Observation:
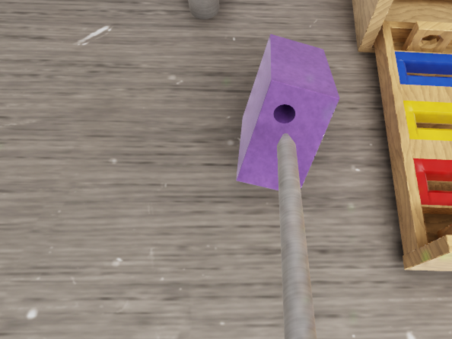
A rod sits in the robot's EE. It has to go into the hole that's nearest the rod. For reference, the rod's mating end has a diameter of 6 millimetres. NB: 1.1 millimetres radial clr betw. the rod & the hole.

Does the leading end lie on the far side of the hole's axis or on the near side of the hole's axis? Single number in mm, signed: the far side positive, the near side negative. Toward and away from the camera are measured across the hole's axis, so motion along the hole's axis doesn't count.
-3.4

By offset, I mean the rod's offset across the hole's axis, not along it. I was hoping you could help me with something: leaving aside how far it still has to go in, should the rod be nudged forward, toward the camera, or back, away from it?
back

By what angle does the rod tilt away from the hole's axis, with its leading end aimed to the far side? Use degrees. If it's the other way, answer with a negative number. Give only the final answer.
0

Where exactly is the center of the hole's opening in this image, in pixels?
[284, 114]

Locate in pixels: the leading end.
[285, 135]

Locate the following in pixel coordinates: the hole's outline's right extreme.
[295, 113]

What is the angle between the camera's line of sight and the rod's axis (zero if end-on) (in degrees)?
35 degrees

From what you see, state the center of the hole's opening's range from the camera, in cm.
15.4 cm

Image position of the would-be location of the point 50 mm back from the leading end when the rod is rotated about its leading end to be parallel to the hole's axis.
[295, 269]

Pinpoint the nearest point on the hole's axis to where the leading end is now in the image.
[286, 144]

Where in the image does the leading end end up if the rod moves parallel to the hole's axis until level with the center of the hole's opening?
[283, 106]
